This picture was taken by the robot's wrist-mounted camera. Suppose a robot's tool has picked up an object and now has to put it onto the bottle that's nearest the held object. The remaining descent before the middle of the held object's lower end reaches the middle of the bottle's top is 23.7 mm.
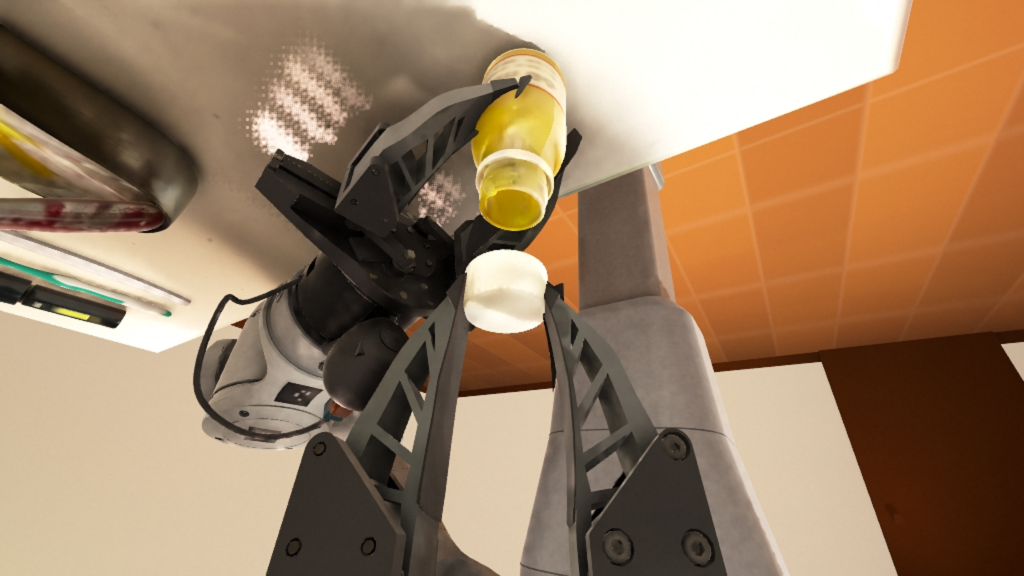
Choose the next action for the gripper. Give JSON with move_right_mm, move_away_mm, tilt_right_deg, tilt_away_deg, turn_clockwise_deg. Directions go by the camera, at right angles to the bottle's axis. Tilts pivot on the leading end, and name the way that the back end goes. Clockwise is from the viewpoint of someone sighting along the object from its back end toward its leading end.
{"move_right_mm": -1.1, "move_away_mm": -11.1, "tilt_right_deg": -4, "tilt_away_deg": 7, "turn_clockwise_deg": 0}
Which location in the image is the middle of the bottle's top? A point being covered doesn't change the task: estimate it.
(510, 210)
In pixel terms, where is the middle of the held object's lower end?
(506, 276)
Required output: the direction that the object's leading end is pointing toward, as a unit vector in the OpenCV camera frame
[0.00, -0.80, 0.59]
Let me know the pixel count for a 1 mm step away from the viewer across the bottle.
1.7
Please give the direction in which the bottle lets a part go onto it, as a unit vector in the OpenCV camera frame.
[0.08, -0.86, 0.50]
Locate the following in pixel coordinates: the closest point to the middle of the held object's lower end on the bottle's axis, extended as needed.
(505, 260)
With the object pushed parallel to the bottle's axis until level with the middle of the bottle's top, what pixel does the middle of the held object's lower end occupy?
(511, 228)
